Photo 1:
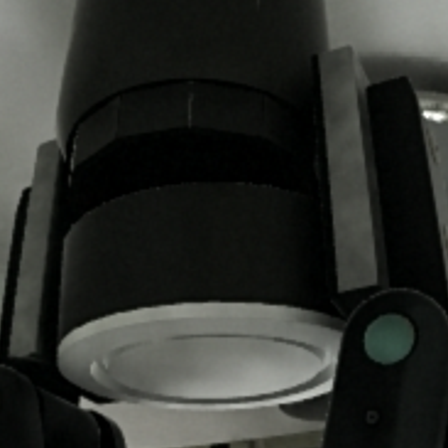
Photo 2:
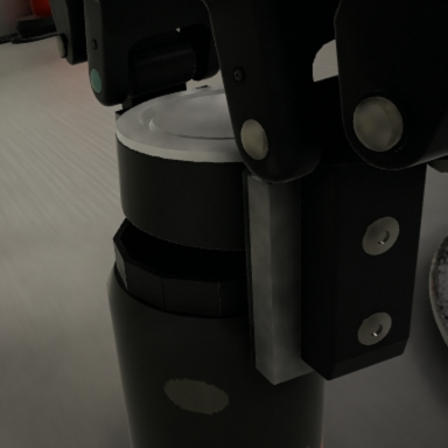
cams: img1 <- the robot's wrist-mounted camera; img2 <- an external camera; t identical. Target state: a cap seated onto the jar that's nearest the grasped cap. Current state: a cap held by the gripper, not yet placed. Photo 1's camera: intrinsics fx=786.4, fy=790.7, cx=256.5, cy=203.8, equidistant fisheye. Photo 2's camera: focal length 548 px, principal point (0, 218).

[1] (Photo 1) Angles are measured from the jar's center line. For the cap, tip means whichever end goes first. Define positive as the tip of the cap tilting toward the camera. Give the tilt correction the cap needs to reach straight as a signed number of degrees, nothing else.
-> -3
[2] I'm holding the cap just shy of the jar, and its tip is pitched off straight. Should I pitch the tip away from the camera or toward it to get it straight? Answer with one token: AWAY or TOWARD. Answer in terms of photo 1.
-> AWAY
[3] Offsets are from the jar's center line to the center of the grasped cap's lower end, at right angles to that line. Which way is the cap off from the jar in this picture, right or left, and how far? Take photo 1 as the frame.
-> Right, 2.6 mm
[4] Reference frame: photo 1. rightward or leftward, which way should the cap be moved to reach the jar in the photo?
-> leftward
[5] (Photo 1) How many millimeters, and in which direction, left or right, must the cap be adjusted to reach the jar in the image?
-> 2.6 mm, left
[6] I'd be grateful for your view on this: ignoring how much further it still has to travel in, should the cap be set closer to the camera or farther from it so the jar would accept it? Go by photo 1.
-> closer
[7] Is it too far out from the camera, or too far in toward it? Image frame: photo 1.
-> Too far out from the camera, 5.0 mm.
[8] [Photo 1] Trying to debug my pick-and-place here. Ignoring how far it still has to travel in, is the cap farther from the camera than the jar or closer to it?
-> Farther
